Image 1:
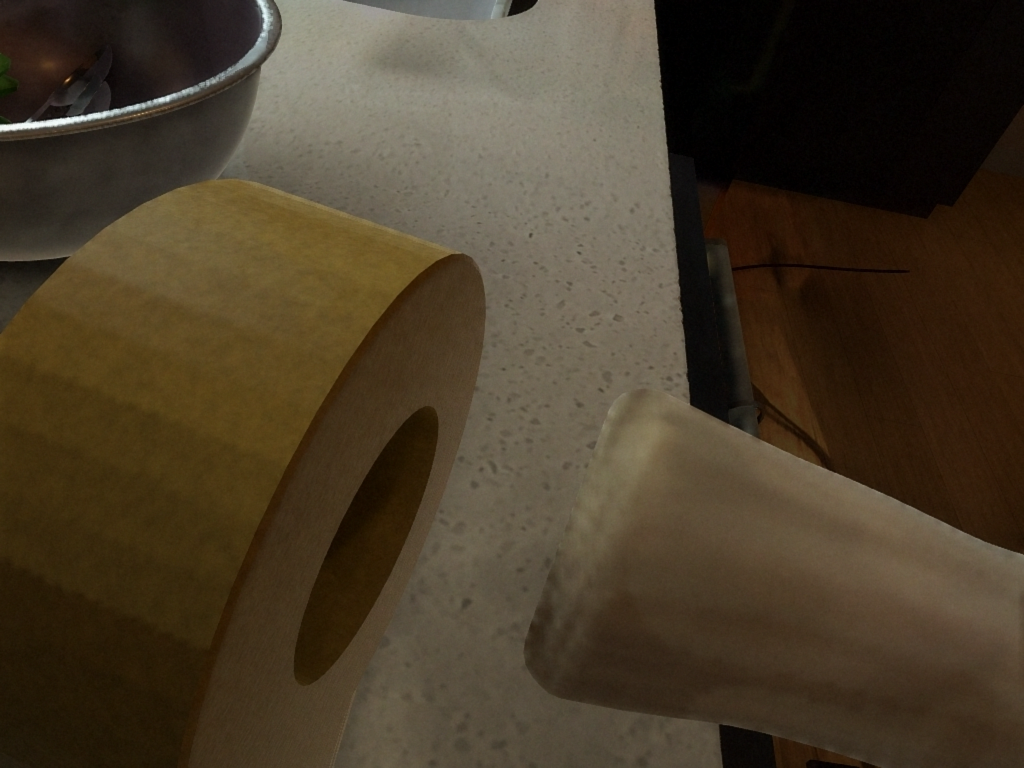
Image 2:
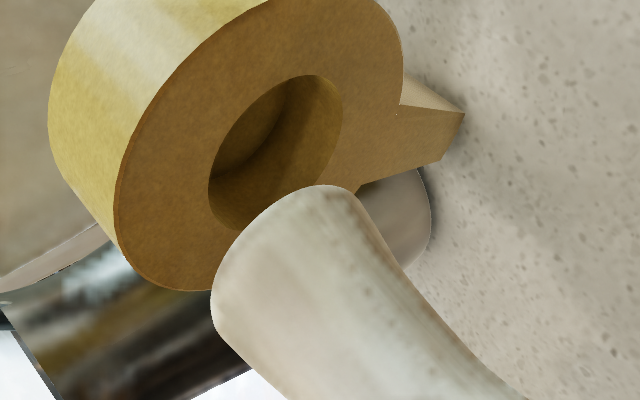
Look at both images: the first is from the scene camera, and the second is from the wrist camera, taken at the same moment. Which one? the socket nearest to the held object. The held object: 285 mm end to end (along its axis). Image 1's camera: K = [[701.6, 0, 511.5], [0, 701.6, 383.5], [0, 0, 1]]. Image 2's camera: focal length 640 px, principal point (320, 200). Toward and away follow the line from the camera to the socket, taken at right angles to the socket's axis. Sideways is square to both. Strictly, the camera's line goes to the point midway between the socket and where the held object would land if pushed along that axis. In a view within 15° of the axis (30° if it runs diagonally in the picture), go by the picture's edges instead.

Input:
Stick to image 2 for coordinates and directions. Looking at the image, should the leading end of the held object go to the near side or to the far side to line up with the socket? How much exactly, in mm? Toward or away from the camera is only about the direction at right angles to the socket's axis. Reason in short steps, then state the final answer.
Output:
Image 2: leading end at (276, 255), socket at (278, 157)
Image 1: leading end at (566, 520), socket at (377, 538)
Let g be the gap along the axis, d the offset away from image 2's camera, and s the offset downward in image 2
s ≈ 18.2 mm
In image 2 it looks 15.1 mm out along the axis: 0.82 g + 0.58 d - 0.04 s = 15.1
In image 1 it looks -11.8 mm across the axis (down is positive): 1.0 d + 0.01 s = -11.8
Solving: g = 27.8 mm, d = -12.0 mm
So: 12.0 mm to the far side
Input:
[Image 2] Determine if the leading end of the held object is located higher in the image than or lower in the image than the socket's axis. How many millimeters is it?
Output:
18.2 mm lower
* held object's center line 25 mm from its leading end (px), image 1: (740, 588)
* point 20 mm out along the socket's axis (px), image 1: (489, 584)
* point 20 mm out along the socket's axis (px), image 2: (325, 200)
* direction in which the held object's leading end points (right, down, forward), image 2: [-0.64, -0.59, 0.50]
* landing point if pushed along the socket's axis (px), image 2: (211, 187)
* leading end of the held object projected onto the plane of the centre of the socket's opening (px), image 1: (385, 450)
